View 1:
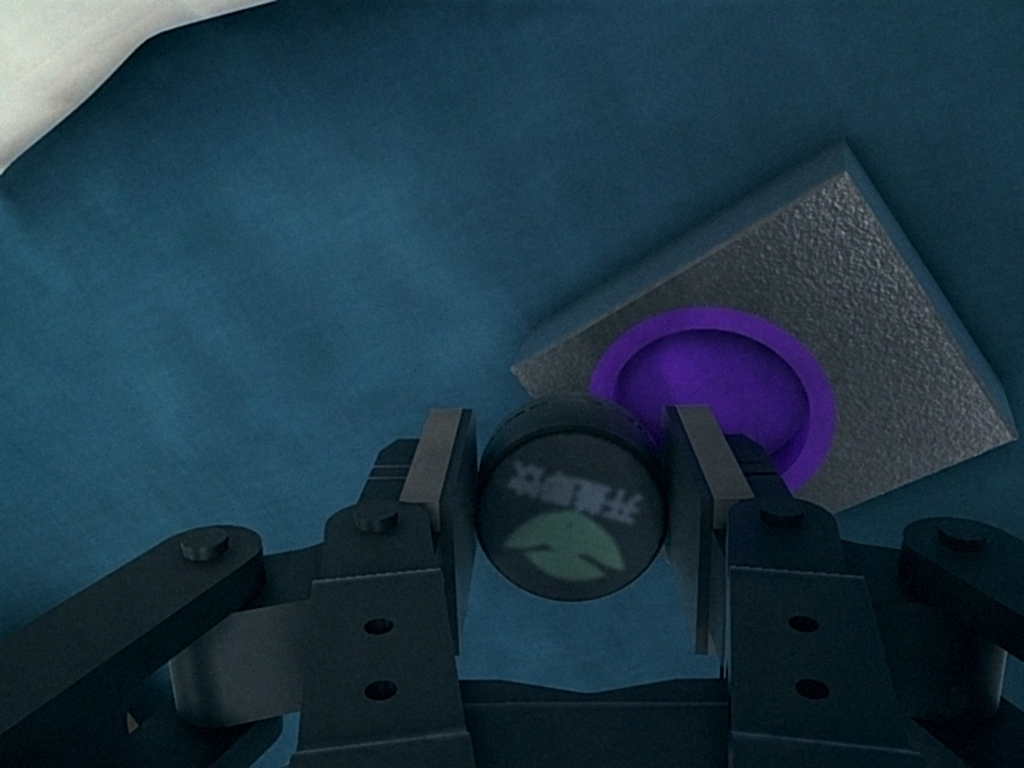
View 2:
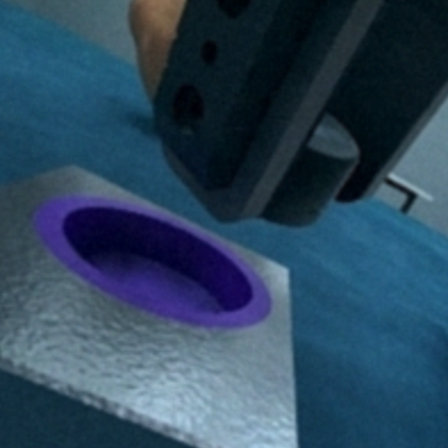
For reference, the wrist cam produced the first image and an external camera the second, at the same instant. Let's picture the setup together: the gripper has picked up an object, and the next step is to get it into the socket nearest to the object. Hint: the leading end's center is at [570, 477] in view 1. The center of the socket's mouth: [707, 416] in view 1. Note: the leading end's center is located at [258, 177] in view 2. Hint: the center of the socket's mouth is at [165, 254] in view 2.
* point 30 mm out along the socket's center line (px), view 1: [690, 526]
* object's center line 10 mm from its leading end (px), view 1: [570, 504]
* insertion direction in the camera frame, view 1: [0.25, -0.50, 0.83]
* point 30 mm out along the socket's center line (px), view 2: [239, 89]
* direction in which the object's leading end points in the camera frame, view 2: [-0.48, 0.68, 0.56]
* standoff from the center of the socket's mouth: 16.5 mm
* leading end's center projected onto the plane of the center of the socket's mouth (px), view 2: [225, 246]
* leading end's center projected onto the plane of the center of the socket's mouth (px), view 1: [589, 423]
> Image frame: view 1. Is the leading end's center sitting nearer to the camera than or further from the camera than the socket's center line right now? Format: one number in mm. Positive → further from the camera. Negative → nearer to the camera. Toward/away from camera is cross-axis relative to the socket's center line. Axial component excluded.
7.5
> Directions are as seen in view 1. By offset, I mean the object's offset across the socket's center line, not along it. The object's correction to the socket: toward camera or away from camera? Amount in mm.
Toward camera, 7.5 mm.
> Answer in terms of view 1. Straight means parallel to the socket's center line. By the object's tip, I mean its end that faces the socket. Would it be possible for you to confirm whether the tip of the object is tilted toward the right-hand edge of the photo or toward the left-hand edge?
It is tilted toward the left-hand edge.
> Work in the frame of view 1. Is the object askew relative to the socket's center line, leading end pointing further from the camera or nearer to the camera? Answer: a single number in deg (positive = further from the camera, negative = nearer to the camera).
14
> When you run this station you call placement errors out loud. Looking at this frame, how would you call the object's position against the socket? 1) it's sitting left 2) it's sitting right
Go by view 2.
2
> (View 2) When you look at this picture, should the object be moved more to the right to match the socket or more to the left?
left
